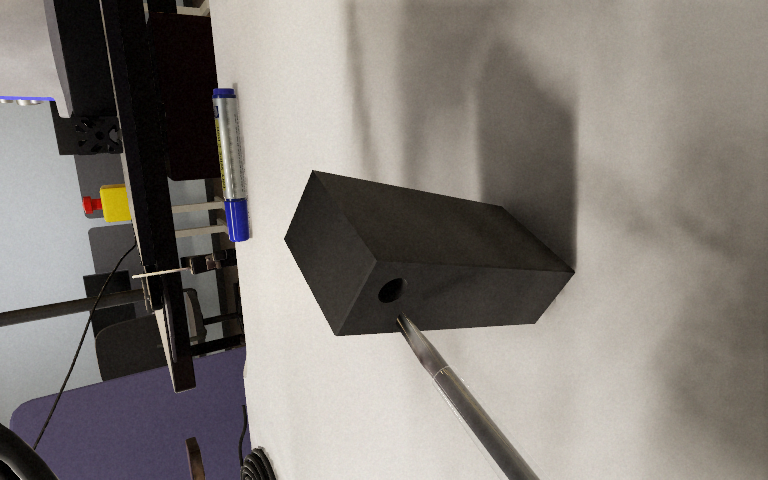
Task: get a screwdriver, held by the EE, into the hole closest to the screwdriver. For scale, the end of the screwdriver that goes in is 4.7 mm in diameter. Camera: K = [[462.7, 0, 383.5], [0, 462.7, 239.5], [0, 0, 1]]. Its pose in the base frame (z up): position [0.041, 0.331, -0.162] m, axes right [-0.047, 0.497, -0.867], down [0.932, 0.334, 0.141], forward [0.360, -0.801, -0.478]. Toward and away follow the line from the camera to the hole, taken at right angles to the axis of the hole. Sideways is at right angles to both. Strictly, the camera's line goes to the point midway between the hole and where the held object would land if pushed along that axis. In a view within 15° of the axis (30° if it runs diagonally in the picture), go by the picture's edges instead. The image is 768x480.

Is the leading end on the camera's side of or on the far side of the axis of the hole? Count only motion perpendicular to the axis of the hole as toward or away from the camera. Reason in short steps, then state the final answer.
Leading end at (398, 317), hole at (392, 290)
Gap along the axis ≈ 2.3 mm
Pushed straight in, it lands at (393, 309)
Its miss has a component of 15.1 px away from the camera
Scale that way ≈ 3.09 px/mm
Offset = 15.1 / 3.09 = 4.9 mm
Answer: Far side
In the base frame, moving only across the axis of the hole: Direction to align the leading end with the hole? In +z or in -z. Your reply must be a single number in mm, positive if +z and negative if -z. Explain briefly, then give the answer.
Move right ≈ 1.9 mm, along [-0.54, 0.17, -0.82]
Move away from the camera ≈ -4.9 mm, along [0.78, -0.25, -0.57]
z: 1.9 × -0.82 + -4.9 × -0.57 = 1.2 mm
Answer: +1.2
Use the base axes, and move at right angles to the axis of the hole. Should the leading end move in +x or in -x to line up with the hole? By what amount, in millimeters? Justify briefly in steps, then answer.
Move right ≈ 1.9 mm, along [-0.54, 0.17, -0.82]
Move away from the camera ≈ -4.9 mm, along [0.78, -0.25, -0.57]
x: 1.9 × -0.54 + -4.9 × 0.78 = -4.8 mm
Answer: -x, 4.8 mm
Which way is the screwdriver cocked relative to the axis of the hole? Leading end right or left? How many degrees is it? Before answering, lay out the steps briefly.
Leading end at (398, 317)
20 mm back along its center line: (466, 404)
If it were straight, that would be at (460, 409)
The difference has a component of 7.3 px right
At about 6.46 px/mm, that's 7.3 / 6.46 = 1.1 mm
Its back end leans asin(1.1 / 20) = 3° that way, so its leading end points left
Answer: Left, 3 deg
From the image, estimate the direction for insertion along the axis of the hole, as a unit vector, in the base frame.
[-0.30, -0.95, 0.00]
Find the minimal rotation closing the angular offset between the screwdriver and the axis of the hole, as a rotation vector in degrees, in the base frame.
[2, -1, -2]
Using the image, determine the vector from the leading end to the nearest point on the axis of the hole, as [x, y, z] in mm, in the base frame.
[-4.8, 1.5, 1.2]
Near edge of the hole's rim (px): (387, 282)
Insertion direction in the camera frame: [-0.46, -0.60, 0.65]
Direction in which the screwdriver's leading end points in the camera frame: [-0.50, -0.57, 0.65]
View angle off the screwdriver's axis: 58 deg
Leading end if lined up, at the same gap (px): (399, 299)
